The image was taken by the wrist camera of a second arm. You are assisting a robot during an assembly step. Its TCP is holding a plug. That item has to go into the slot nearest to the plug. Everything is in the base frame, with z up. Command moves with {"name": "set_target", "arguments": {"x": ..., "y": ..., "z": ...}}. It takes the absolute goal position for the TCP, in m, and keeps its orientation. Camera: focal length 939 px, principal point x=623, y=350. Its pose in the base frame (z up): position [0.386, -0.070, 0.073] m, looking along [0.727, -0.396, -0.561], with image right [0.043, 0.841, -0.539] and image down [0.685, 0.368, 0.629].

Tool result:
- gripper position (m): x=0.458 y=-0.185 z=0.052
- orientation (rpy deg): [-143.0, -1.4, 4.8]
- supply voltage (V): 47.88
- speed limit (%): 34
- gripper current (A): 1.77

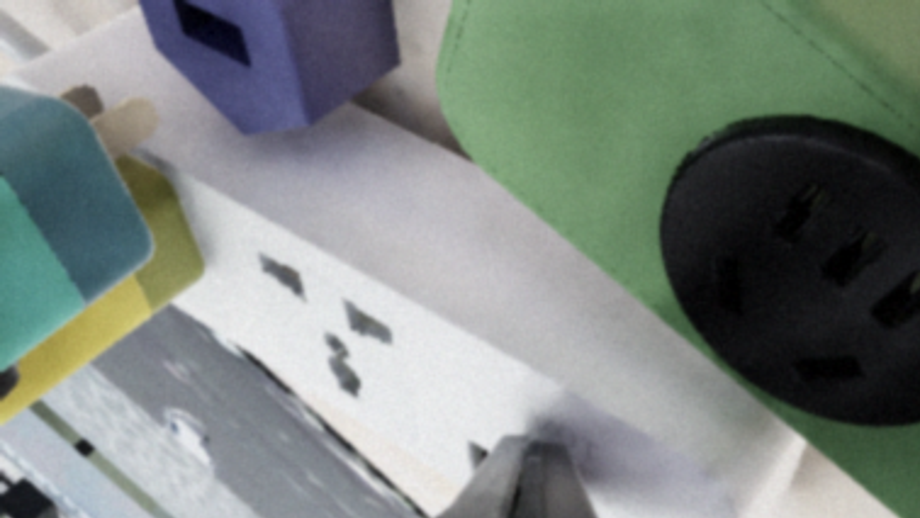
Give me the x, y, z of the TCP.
x=0.458 y=-0.185 z=0.052
